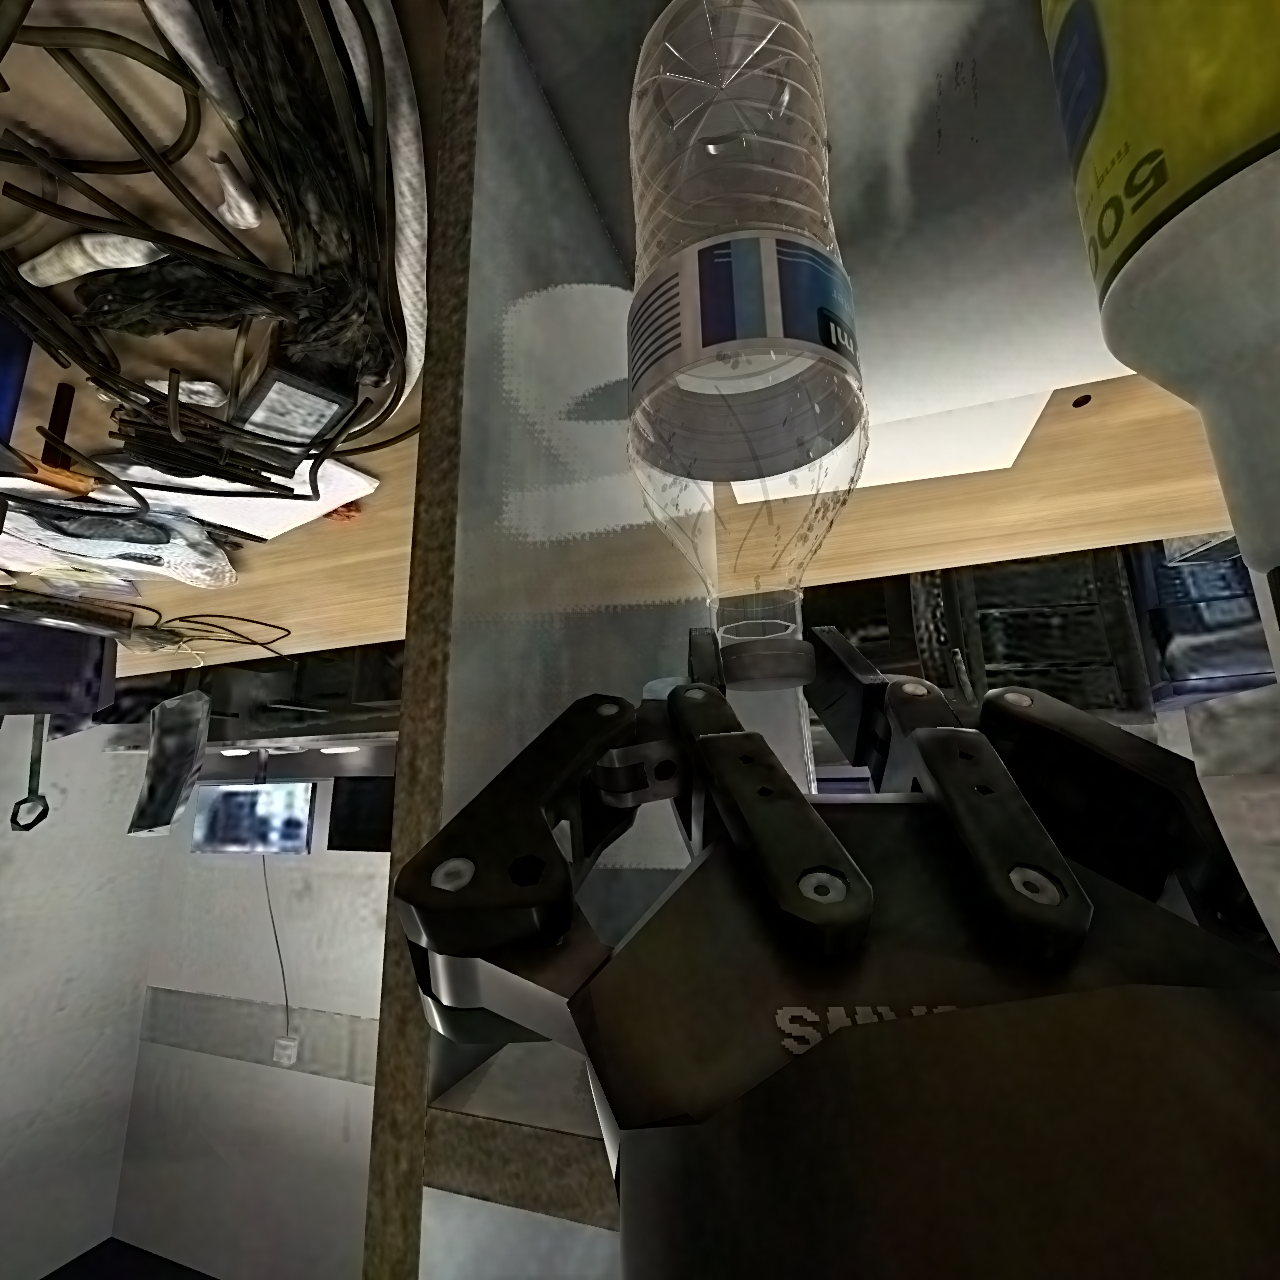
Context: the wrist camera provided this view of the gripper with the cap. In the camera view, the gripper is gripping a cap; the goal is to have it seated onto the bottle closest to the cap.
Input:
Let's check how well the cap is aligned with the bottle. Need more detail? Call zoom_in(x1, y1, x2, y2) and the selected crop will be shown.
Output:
zoom_in(670, 570, 850, 750)
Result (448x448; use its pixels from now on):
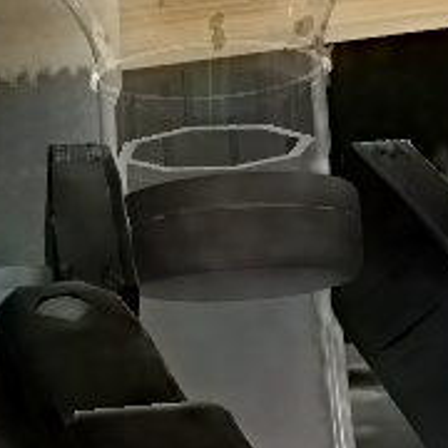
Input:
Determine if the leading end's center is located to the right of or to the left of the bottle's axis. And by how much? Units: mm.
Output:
1.7 mm right
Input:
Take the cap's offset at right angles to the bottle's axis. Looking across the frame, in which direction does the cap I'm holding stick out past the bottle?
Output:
To the right.
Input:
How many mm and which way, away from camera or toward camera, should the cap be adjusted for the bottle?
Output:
6.1 mm toward the camera.
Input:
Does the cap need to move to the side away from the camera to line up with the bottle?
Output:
No
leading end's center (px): (233, 199)
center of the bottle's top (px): (213, 149)
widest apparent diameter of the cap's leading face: 246 px
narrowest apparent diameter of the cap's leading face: 51 px
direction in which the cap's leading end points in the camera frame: [-0.03, -0.97, 0.24]
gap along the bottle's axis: 4.3 mm
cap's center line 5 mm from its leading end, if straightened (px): (236, 244)
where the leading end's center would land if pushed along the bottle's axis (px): (230, 161)
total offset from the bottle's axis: 6.3 mm
